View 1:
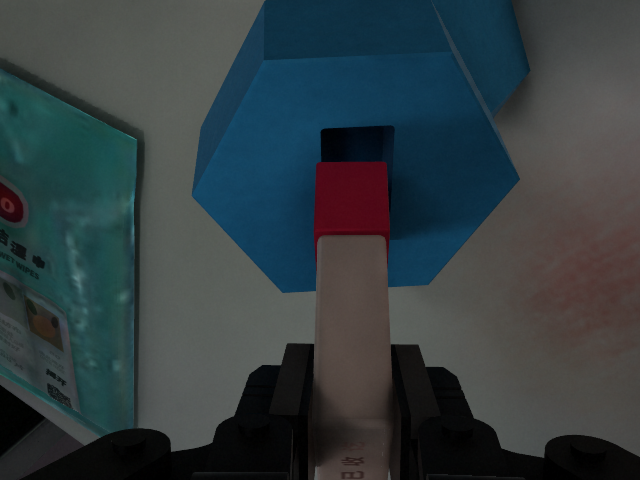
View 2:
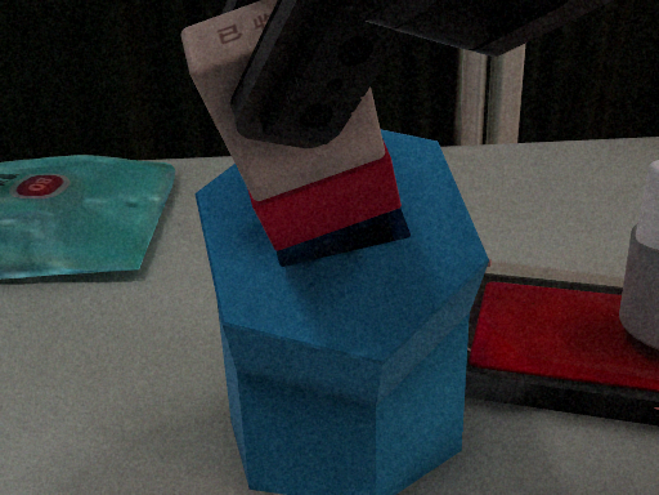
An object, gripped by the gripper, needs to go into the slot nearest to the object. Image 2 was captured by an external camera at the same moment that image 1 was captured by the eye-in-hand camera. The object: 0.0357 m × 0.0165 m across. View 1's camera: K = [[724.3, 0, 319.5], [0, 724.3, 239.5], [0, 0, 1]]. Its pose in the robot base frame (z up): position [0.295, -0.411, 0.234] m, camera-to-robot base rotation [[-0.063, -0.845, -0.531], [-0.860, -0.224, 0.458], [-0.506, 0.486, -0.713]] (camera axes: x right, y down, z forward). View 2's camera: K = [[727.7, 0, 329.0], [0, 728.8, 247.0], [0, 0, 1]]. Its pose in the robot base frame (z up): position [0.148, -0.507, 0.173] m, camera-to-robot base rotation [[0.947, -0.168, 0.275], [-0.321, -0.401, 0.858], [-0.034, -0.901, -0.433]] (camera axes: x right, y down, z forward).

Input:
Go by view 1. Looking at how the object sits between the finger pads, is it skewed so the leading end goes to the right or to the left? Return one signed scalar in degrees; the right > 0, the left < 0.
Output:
0

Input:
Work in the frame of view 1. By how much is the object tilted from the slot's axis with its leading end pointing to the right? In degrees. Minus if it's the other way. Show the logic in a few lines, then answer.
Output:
Leading end at (351, 210)
50 mm back along its center line: (352, 392)
If it were straight, that would be at (372, 366)
The difference has a component of 24.5 px to the left
At about 4.9 px/mm, that's 24.5 / 4.9 = 5.0 mm
Its rear end leans asin(5.0 / 50) = 6° that way, so its leading end points to the right
Answer: 6

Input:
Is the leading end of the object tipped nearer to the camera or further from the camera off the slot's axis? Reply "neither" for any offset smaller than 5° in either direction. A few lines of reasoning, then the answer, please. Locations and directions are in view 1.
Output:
Leading end at (351, 210)
50 mm back along its center line: (352, 392)
If it were straight, that would be at (372, 366)
The difference has a component of 27.6 px further from the camera
At about 3.07 px/mm, that's 27.6 / 3.07 = 9.0 mm
Its rear end leans asin(9.0 / 50) = 10° that way, so its leading end points nearer to the camera
Answer: nearer

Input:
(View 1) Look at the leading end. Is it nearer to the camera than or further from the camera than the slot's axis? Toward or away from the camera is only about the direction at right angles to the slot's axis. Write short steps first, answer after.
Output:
View 1: leading end at (351, 210), slot at (356, 188)
View 2: leading end at (330, 206), slot at (338, 225)
Let g be the gap along the axis, d the offset away from view 1's camera, and s the offset to the right in view 1
s ≈ -2.2 mm
In view 1 it looks 5.2 mm out along the axis: 0.61 g + 0.8 d + 0.01 s = 5.2
In view 2 it looks 5.0 mm out along the axis: 0.53 g - 0.33 d - 0.78 s = 5.0
Solving: g = 7.0 mm, d = 1.2 mm
Answer: further

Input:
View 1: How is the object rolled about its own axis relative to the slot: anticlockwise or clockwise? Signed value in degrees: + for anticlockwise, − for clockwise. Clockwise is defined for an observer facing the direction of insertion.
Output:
1
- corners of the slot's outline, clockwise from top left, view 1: (320, 128), (394, 125), (388, 241), (323, 245)
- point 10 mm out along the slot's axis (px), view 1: (360, 213)
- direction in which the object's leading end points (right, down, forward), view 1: [0.02, -0.79, 0.62]
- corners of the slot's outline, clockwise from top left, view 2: (265, 213), (392, 185), (411, 237), (280, 267)
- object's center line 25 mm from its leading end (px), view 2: (309, 148)
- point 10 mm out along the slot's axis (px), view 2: (338, 205)
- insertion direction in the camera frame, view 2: [0.00, 0.51, 0.86]
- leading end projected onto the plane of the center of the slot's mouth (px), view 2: (330, 220)
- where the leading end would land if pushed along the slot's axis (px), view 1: (349, 194)
